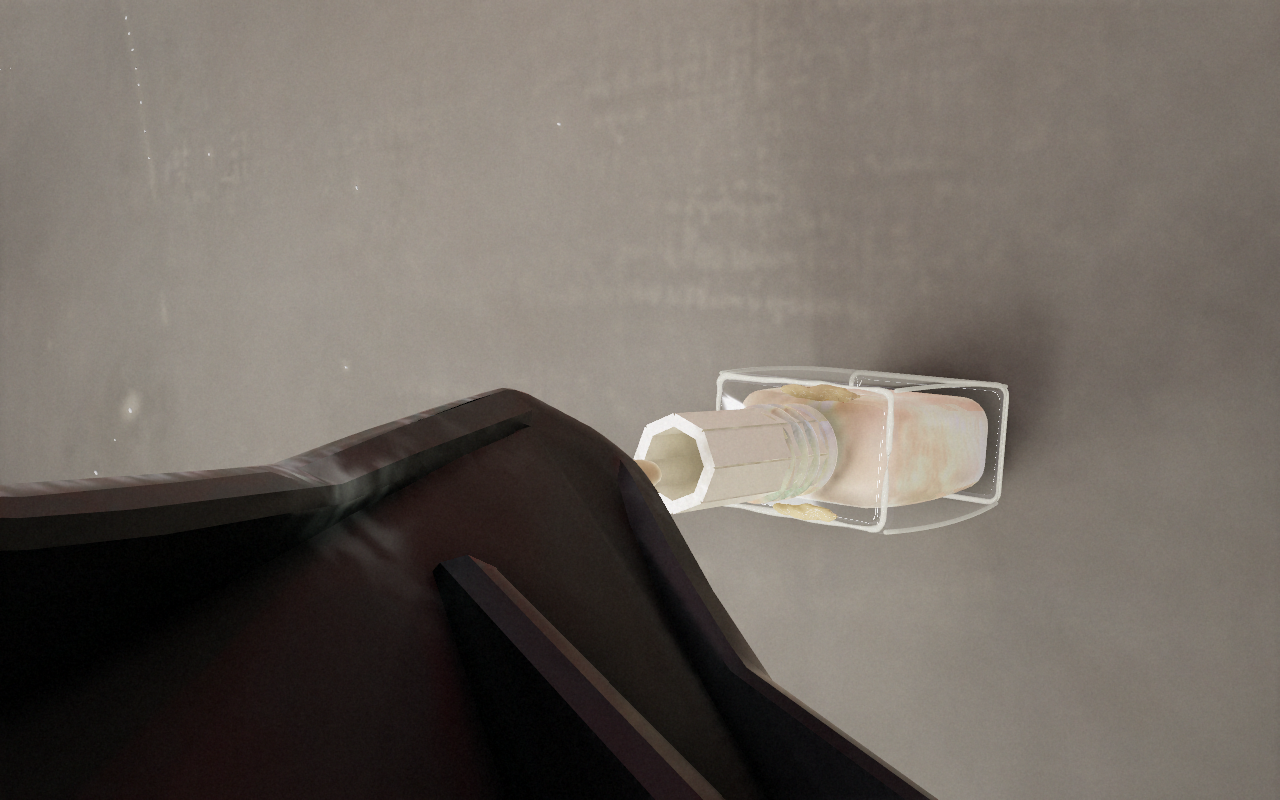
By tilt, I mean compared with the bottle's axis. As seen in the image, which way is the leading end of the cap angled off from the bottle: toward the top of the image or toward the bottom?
top

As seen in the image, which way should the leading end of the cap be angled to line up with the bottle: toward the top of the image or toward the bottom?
bottom

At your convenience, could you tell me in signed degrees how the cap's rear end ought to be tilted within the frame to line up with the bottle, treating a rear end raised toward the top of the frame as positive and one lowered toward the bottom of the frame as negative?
+8.1°

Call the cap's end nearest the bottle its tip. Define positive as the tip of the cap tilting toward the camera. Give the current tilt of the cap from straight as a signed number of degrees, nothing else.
-19.0

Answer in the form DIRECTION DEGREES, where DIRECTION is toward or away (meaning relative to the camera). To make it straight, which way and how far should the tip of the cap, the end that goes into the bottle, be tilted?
toward 19.0

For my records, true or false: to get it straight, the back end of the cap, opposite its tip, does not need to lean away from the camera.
False
